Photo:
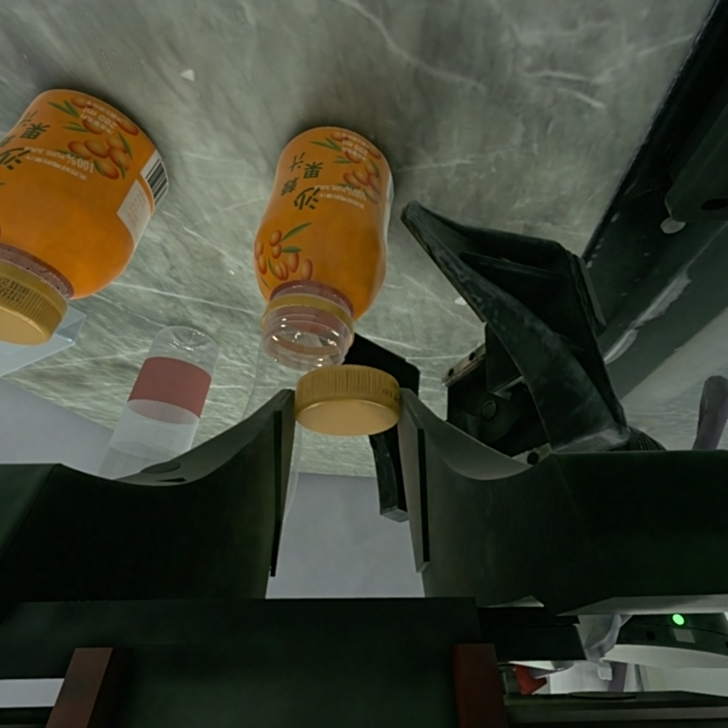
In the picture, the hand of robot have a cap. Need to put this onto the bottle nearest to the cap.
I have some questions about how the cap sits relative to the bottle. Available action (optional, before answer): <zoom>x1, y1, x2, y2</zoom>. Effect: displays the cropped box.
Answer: <zoom>200, 220, 460, 480</zoom>
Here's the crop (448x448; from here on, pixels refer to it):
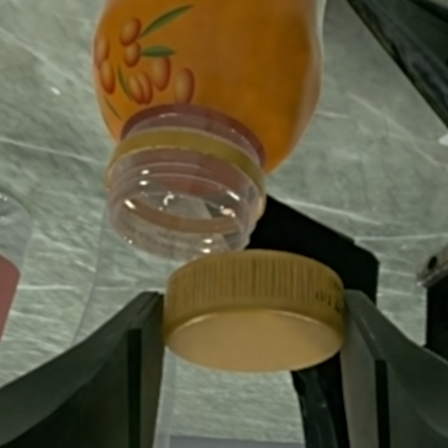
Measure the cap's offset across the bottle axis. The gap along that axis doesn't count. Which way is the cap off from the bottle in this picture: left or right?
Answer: right
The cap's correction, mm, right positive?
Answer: -20 mm
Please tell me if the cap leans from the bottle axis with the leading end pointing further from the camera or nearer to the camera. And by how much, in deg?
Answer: further, 1.6°
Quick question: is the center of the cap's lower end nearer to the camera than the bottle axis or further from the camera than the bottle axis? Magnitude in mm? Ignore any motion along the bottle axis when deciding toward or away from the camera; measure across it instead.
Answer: nearer, 6 mm
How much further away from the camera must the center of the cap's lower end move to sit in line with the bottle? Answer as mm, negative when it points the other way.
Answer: 6
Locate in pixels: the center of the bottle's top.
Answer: [178, 230]
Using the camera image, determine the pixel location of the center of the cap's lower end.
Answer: [254, 292]
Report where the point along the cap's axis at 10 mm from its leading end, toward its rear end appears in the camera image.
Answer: [254, 333]
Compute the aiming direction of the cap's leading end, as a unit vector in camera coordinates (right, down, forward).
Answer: [-0.01, -0.87, 0.49]
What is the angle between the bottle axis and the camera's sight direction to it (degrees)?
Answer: 61.2°
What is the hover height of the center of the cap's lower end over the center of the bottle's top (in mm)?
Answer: 16 mm
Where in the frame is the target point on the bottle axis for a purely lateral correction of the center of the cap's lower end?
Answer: [167, 290]
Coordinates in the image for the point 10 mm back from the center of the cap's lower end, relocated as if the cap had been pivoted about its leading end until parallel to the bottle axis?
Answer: [249, 333]
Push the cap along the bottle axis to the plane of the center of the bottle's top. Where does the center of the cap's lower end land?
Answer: [261, 232]
